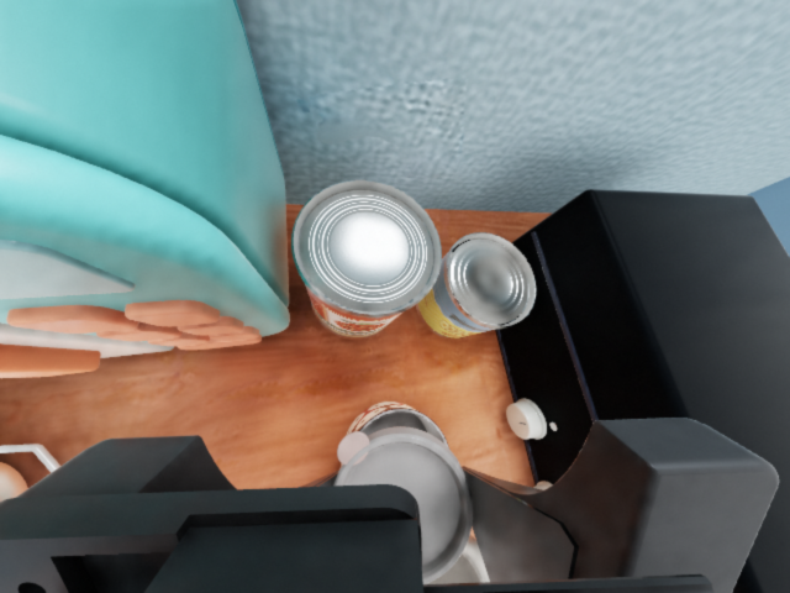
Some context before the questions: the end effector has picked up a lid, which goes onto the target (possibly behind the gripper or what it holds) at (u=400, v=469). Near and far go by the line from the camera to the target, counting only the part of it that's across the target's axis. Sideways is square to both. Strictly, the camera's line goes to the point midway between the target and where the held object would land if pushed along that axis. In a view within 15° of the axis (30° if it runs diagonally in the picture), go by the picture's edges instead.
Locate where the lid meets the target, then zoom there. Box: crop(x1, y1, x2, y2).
crop(250, 273, 570, 593)
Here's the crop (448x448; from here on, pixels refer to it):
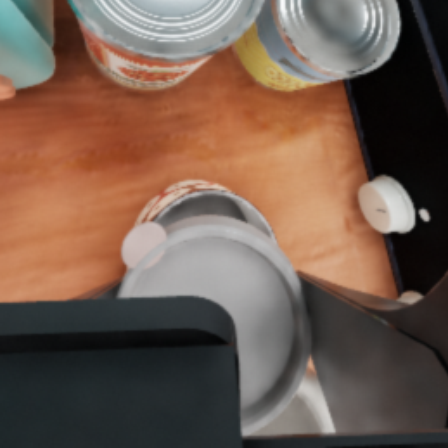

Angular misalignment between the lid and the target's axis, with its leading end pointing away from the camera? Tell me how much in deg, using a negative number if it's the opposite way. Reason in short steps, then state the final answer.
Leading end at (210, 311)
10 mm back along its center line: (211, 333)
If it were straight, that would be at (218, 326)
The difference has a component of 1.1 px farther from the camera
At about 3.3 px/mm, that's 1.1 / 3.3 = 0.3 mm
Its rear end leans asin(0.3 / 10) = 2° that way, so its leading end points closer to the camera
=> -2

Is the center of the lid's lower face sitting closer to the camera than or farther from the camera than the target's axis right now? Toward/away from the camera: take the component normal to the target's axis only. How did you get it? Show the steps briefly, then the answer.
Leading end at (210, 311), target at (209, 275)
Gap along the axis ≈ 11.0 mm
Pushed straight on, it lands at (203, 297)
Its miss has a component of 12.6 px farther from the camera
Scale that way ≈ 2.73 px/mm
Offset = 12.6 / 2.73 = 4.6 mm
=> Farther

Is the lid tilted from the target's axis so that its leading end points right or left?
Right

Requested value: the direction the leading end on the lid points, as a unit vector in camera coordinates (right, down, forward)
[0.01, 0.09, 1.00]
